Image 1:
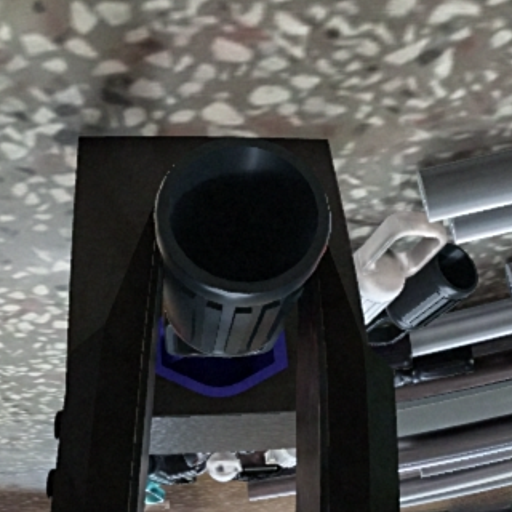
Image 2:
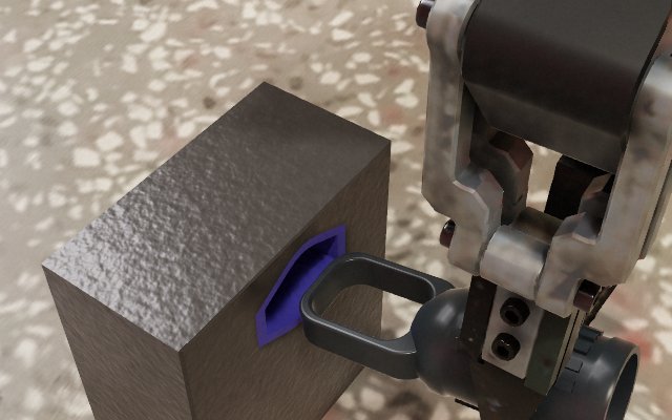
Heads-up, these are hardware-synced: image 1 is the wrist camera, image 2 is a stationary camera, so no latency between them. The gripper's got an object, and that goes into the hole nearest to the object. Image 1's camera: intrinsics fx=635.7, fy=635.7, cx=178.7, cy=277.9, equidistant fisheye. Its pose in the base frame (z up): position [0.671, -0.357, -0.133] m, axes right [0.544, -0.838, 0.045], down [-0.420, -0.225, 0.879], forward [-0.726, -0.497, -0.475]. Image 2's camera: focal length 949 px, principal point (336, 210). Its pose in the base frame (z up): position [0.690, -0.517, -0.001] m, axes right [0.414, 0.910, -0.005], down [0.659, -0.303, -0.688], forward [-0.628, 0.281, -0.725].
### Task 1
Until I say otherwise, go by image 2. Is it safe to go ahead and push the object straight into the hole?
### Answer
Not yet. Swing the object's rear end 8 deg toward the bottom of the picture and 6 deg to the far side, pivoting on its leading end. Then guide it straight in.
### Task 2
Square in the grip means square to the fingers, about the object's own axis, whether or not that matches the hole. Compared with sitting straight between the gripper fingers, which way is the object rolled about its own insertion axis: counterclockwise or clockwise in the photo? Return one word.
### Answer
counterclockwise
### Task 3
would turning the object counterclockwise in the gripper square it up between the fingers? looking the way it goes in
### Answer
no
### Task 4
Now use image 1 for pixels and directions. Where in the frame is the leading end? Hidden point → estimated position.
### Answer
(217, 339)
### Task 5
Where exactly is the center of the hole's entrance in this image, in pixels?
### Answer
(217, 345)
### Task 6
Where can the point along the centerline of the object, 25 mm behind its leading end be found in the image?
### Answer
(222, 314)
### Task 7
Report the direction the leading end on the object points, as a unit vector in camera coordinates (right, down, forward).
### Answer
[0.01, 0.33, 0.94]
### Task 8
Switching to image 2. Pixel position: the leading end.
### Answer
(318, 290)
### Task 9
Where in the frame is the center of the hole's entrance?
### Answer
(303, 284)
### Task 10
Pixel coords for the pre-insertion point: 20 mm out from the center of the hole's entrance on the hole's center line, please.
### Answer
(364, 318)
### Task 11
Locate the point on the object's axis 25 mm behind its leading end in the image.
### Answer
(400, 320)
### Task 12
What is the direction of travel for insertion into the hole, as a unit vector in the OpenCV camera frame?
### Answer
[-0.81, -0.42, 0.40]
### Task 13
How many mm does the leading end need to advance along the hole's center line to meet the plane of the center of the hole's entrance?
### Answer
4.8 mm
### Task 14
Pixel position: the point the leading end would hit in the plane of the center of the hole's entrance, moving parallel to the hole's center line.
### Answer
(304, 282)
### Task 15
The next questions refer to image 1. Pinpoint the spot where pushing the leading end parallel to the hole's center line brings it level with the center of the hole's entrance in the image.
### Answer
(215, 346)
